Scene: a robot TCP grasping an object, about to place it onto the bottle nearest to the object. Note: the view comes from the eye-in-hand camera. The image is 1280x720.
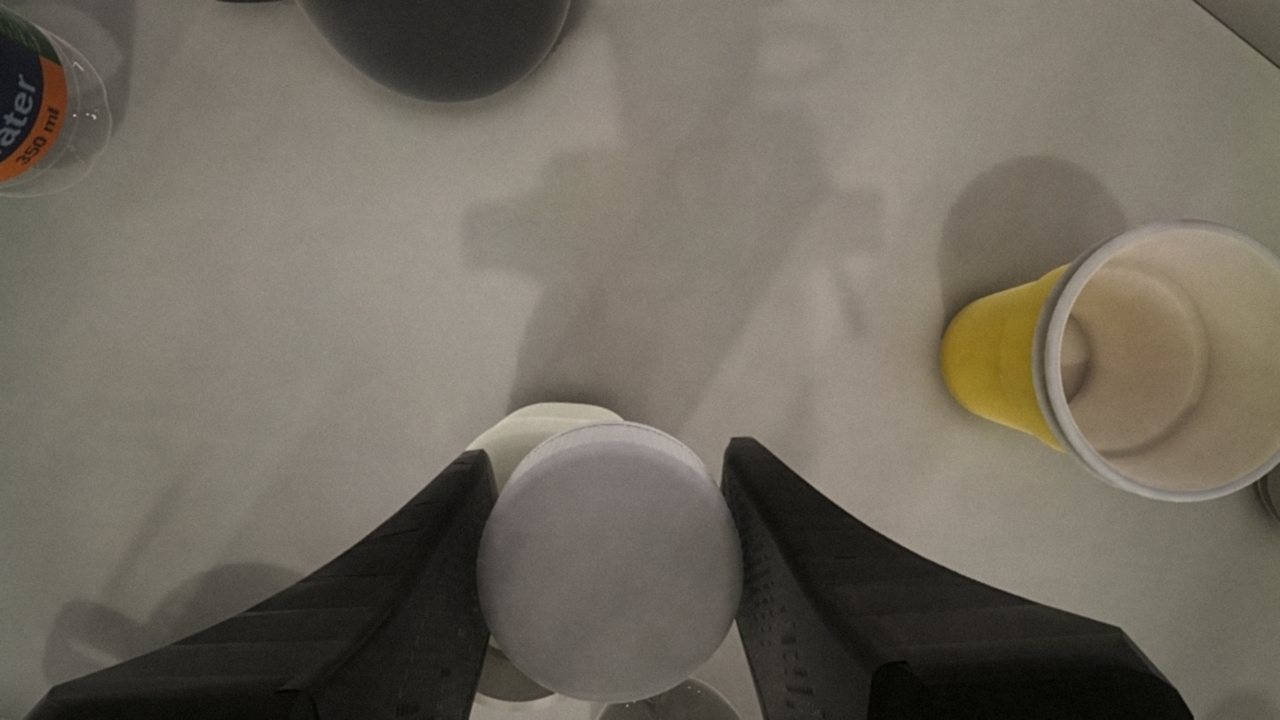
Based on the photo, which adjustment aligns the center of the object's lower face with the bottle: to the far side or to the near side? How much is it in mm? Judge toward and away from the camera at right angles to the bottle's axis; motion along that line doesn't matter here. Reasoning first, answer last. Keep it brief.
Leading end at x=611, y=536, bottle at x=519, y=615
Gap along the axis ≈ 4.1 mm
Pushed straight on, it lands at x=611, y=530
Its miss has a component of 98.6 px to the near side
Scale that way ≈ 5.85 px/mm
Offset = 98.6 / 5.85 = 16.9 mm
Answer: 16.9 mm to the far side
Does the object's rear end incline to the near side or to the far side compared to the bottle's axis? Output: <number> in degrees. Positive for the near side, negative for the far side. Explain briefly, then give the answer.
If it were straight, the object would be seen about 15° from end-on
It's seen about 18° from end-on
Its rear end leans 18 - 15 = 3° to the far side, so its leading end points to the near side
Answer: -3
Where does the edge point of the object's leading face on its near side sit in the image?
x=633, y=422
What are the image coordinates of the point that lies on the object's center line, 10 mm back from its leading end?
x=611, y=558
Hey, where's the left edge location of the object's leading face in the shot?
x=495, y=516
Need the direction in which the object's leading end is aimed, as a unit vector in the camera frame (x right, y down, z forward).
[-0.03, -0.07, 1.00]
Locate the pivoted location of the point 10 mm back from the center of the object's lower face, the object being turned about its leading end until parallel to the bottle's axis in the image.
x=612, y=554
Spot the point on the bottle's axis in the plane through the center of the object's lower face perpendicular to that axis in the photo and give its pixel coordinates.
x=516, y=624
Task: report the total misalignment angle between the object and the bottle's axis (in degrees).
4
